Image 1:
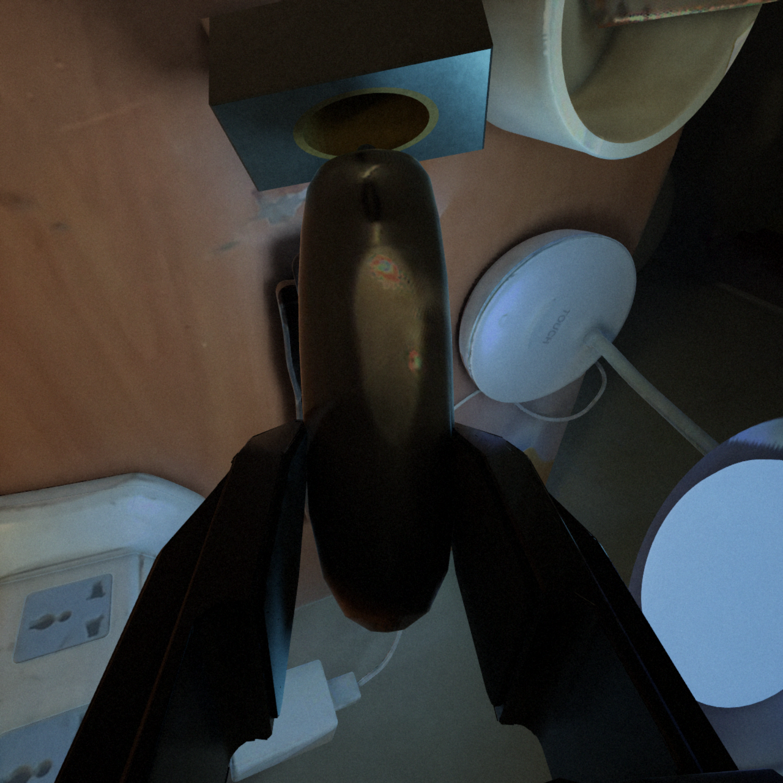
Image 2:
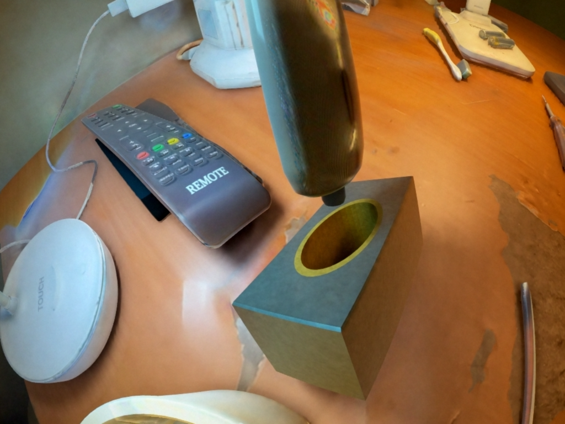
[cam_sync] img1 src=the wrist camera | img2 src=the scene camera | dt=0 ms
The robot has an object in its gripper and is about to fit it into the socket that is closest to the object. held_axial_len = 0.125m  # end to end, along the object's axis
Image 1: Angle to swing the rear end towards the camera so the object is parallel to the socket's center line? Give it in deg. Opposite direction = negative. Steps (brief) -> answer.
If it were straight, the object would be seen about 45° from end-on
It's seen about 36° from end-on
Its rear end leans 45 - 36 = 9° towards the camera, so its leading end points away from the camera
Answer: -9
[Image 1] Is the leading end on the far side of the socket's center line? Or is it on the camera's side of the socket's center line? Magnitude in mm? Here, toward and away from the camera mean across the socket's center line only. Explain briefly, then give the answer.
Image 1: leading end at (366, 153), socket at (365, 127)
Image 2: leading end at (334, 201), socket at (341, 230)
Let g be the gap along the axis, d the offset away from image 1's camera, and s the offset to the right in image 1
s ≈ -0.7 mm
In image 1 it looks 6.8 mm out along the axis: 0.67 g + 0.74 d = 6.8
In image 2 it looks 0.5 mm across the axis (right is positive): -0.81 d - 0.58 s = 0.5
Solving: g = 10.3 mm, d = -0.1 mm
Answer: camera's side, 0.1 mm
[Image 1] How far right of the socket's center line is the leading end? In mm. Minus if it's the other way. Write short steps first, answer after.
Leading end at (366, 153), socket at (365, 127)
Gap along the axis ≈ 10.2 mm
Pushed straight in, it lands at (363, 127)
Its miss has a component of 2.3 px left
Scale that way ≈ 3.31 px/mm
Offset = 2.3 / 3.31 = 0.7 mm
Answer: -0.7
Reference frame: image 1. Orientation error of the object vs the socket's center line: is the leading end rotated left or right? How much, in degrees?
right, 3 degrees
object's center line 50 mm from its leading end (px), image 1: (372, 288)
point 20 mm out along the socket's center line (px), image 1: (372, 180)
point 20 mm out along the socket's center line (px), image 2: (323, 173)
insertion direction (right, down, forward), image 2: [0.35, 0.86, 0.36]
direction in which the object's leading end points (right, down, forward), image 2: [0.20, 0.88, 0.43]
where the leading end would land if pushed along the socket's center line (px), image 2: (342, 229)
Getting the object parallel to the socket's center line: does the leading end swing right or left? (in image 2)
right
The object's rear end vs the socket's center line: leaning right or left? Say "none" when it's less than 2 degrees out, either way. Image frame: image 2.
right
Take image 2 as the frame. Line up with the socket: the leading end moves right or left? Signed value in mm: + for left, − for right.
+0.5
